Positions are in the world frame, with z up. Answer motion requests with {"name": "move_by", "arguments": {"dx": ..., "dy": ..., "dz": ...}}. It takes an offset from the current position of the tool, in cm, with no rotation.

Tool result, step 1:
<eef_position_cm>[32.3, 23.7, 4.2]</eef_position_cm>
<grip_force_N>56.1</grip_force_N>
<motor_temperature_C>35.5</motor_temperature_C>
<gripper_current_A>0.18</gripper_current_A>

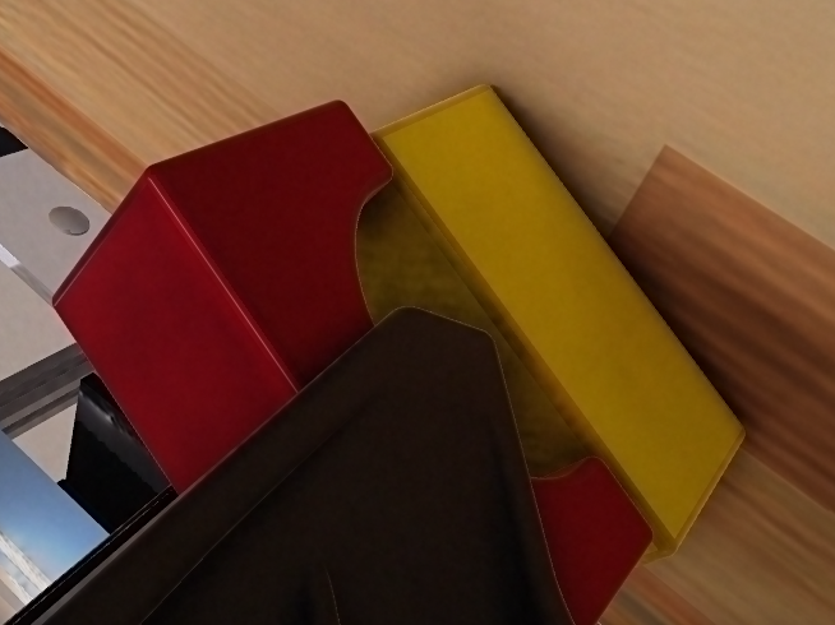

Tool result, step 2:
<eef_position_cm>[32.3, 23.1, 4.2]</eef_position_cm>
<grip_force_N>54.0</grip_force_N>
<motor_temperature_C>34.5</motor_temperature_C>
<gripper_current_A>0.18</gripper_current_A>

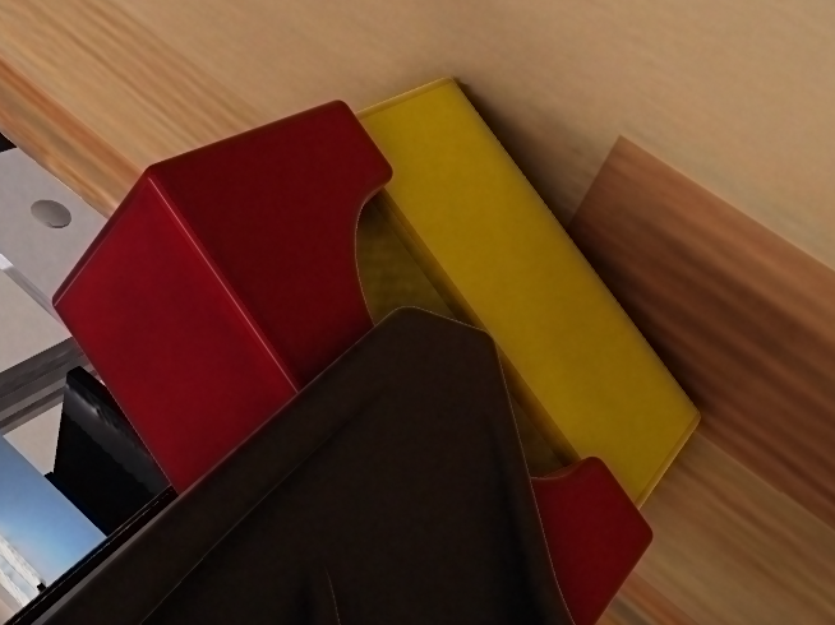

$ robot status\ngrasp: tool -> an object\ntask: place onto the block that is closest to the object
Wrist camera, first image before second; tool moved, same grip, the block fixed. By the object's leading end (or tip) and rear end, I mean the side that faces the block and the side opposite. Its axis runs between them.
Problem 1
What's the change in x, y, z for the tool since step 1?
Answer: [0.0, -0.6, 0.0]

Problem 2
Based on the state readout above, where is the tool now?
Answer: [32.3, 23.1, 4.2]
